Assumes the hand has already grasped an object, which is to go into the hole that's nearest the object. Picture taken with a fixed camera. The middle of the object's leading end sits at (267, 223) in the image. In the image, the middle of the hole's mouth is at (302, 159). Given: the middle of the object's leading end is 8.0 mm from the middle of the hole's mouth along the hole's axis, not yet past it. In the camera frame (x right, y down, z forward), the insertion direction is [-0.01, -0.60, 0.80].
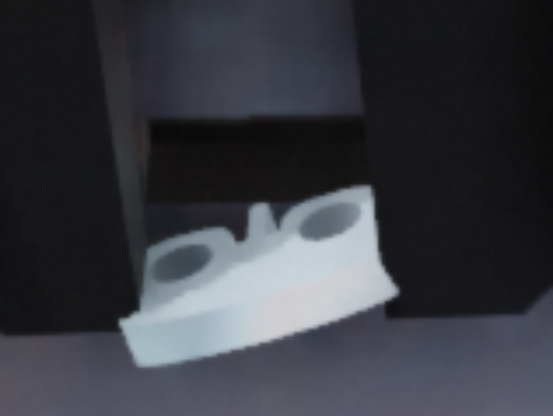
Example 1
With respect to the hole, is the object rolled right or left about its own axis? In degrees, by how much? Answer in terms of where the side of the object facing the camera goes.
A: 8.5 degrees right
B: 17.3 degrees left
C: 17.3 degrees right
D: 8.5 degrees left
B

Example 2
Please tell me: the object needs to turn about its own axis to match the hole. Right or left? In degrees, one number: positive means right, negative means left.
+17.3

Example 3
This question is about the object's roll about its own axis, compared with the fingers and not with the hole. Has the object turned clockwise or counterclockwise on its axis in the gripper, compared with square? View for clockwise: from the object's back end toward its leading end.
Counterclockwise

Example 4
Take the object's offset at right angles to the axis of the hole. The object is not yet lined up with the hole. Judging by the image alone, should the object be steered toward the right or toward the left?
Toward the right

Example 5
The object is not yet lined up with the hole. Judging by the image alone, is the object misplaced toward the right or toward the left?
Toward the left

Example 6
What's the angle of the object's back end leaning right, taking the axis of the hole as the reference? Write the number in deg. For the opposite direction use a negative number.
-0.9

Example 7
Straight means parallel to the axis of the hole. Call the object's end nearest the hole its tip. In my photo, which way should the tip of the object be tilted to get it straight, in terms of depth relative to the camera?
Toward the camera

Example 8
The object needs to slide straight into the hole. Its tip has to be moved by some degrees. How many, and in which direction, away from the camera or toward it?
3.2 degrees, toward the camera.
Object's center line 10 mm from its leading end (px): (260, 302)
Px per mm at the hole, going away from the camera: 12.6
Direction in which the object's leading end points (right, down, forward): [0.01, -0.55, 0.83]
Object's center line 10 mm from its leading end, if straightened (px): (262, 309)
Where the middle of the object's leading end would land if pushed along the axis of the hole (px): (271, 157)
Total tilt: 3.4 degrees
